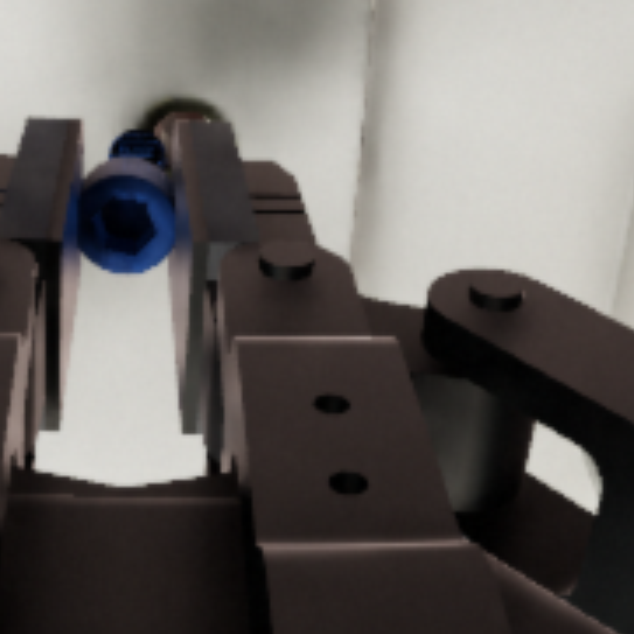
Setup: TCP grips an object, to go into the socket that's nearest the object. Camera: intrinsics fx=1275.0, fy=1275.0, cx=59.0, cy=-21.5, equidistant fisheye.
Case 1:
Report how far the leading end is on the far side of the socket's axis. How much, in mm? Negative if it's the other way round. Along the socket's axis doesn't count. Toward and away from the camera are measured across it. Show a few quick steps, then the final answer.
Leading end at (138, 155), socket at (185, 142)
Gap along the axis ≈ 0.7 mm
Pushed straight in, it lands at (138, 153)
Its miss has a component of 19.0 px away from the camera
Scale that way ≈ 6.64 px/mm
Offset = 19.0 / 6.64 = 2.9 mm
Answer: 2.9
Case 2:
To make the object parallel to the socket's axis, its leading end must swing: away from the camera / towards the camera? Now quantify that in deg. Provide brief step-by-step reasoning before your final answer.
Leading end at (138, 155)
20 mm back along its center line: (129, 203)
If it were straight, that would be at (123, 220)
The difference has a component of 17.6 px towards the camera
At about 7.23 px/mm, that's 17.6 / 7.23 = 2.4 mm
Its back end leans asin(2.4 / 20) = 7° that way, so its leading end points away from the camera
Answer: towards, 7°
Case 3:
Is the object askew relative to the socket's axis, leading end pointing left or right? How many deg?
left, 1°
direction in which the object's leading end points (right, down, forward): [0.11, -0.16, 0.98]
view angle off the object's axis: 17°
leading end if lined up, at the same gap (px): (185, 144)
